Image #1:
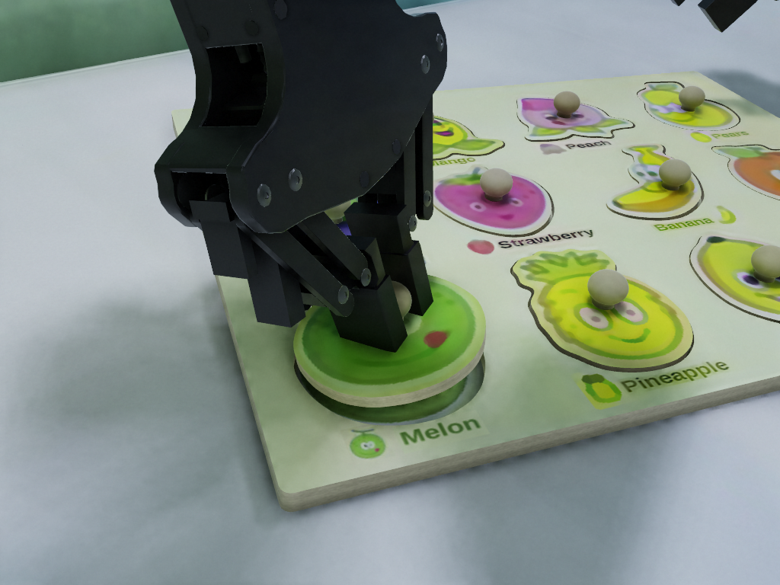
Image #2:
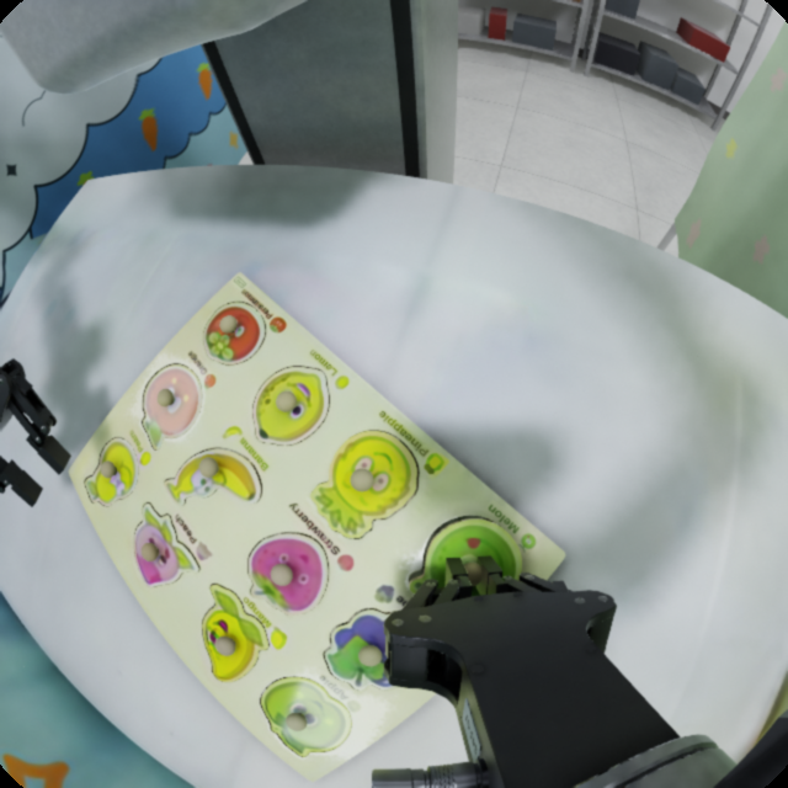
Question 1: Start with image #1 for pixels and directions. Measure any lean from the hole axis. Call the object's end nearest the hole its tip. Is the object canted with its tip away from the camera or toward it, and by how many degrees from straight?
Tip away from the camera, 2°

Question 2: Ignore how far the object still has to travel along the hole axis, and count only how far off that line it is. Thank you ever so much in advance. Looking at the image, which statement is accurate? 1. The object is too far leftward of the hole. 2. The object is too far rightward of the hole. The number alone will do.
1

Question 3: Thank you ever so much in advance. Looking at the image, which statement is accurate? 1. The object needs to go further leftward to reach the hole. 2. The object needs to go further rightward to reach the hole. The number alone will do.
2

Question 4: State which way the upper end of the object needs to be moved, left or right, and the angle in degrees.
Right, 10 degrees
